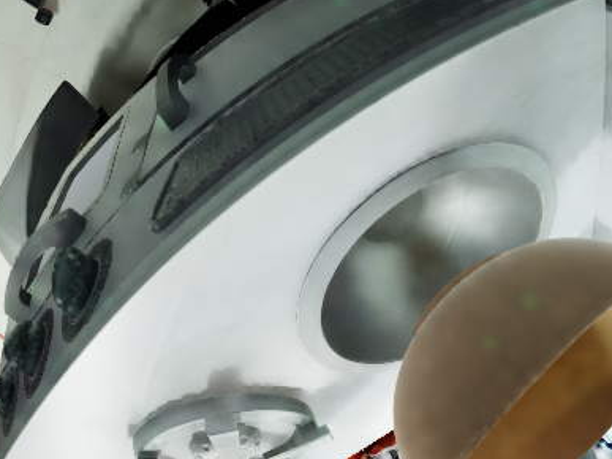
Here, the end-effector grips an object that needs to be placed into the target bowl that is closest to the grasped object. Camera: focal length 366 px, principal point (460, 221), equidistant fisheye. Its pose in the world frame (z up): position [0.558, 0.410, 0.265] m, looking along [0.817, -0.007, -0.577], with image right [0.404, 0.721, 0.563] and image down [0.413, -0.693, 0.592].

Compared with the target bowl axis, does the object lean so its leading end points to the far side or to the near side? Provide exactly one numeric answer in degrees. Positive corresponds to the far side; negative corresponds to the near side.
14

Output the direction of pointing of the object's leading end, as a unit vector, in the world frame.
[0.22, -0.14, -0.97]

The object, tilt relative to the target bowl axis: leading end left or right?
Left

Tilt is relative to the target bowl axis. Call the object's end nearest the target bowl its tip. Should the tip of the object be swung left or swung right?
It should be swung right.

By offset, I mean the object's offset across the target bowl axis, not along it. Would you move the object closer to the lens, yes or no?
No

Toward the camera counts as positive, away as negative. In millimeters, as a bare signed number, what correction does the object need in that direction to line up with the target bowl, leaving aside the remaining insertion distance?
-27

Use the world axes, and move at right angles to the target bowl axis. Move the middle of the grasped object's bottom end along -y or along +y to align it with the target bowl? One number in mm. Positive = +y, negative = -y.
-5

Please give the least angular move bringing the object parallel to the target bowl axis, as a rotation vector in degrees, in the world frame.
[8, 13, 0]
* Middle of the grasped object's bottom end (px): (483, 329)
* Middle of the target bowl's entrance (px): (444, 282)
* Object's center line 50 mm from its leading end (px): (567, 407)
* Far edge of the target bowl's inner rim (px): (475, 320)
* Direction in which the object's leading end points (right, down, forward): [-0.55, -0.39, 0.74]
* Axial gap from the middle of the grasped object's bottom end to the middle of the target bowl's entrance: 45 mm
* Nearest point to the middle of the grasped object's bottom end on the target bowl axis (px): (495, 344)
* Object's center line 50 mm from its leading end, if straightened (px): (560, 420)
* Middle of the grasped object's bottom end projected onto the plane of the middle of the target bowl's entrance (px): (427, 260)
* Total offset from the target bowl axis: 27 mm
